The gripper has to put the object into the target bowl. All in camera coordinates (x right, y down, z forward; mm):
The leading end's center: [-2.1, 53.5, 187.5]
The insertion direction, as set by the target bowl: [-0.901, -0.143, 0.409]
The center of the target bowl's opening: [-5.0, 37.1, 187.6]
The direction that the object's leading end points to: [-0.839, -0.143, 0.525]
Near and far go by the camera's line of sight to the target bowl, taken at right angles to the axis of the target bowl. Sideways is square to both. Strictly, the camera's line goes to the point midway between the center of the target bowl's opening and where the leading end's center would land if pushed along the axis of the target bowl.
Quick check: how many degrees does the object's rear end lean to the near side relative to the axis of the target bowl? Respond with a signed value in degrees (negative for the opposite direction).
7
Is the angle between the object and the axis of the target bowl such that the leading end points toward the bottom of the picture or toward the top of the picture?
up
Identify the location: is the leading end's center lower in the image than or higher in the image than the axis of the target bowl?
lower
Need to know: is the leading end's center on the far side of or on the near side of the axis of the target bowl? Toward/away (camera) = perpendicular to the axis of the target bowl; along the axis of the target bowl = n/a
far side
